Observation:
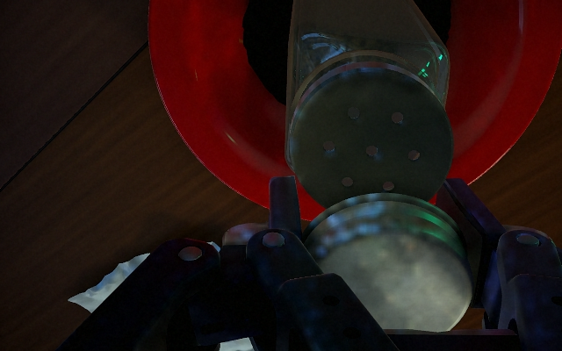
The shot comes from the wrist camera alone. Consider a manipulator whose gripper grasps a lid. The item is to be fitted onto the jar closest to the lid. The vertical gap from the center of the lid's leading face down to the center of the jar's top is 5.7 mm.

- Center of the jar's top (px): [371, 152]
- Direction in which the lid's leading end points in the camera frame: [-0.01, -0.59, 0.81]
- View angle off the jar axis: 26°
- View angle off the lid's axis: 46°
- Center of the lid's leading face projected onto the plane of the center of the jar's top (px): [377, 249]

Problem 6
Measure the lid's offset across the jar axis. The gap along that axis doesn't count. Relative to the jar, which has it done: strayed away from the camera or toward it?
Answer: away

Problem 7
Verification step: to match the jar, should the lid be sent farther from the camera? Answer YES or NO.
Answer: NO

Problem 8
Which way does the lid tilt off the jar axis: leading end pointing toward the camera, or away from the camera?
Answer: Toward

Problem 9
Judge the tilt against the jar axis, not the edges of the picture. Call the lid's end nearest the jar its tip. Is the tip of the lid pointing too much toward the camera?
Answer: Yes
